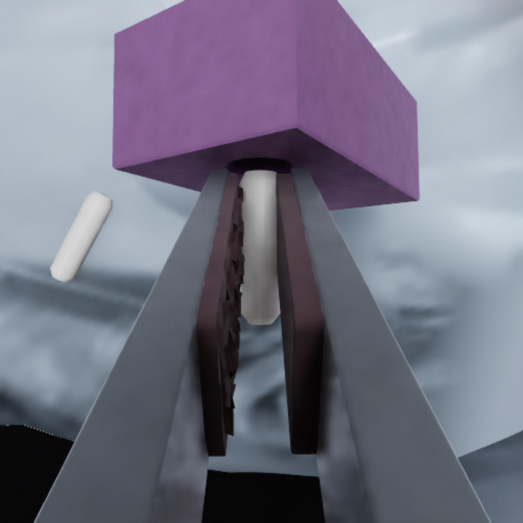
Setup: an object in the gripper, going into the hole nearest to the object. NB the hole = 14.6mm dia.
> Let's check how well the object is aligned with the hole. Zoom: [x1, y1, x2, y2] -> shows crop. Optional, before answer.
[150, 130, 360, 340]
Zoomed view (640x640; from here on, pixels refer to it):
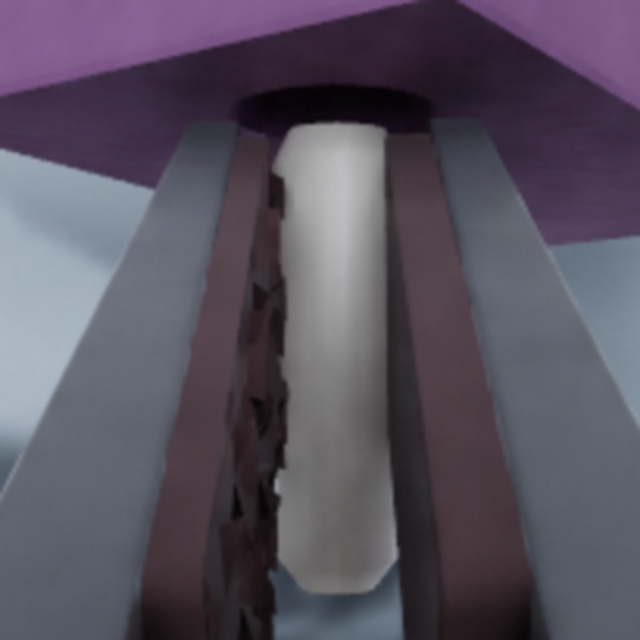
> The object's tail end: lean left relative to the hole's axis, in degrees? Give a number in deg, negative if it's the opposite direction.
0
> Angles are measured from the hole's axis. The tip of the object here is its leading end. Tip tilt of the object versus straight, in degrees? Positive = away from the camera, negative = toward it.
-7°
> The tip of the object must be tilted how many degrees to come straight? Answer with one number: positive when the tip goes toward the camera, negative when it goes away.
-7°
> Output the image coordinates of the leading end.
[337, 123]
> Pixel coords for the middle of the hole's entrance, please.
[334, 115]
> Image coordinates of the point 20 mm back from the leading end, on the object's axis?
[337, 408]
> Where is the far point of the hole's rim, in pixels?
[334, 141]
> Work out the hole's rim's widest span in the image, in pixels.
214
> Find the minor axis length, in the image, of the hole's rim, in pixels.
58
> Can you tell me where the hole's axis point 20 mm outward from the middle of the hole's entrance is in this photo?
[336, 400]
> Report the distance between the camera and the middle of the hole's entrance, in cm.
9.9 cm
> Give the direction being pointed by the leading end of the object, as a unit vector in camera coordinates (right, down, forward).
[0.00, -1.00, -0.05]
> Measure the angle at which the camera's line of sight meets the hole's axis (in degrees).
75
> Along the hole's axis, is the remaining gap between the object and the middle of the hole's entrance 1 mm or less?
Yes
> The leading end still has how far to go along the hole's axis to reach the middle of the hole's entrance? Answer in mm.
0.6 mm
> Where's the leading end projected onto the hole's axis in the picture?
[334, 123]
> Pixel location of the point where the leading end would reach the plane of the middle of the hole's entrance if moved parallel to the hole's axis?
[337, 115]
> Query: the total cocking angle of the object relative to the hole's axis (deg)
7
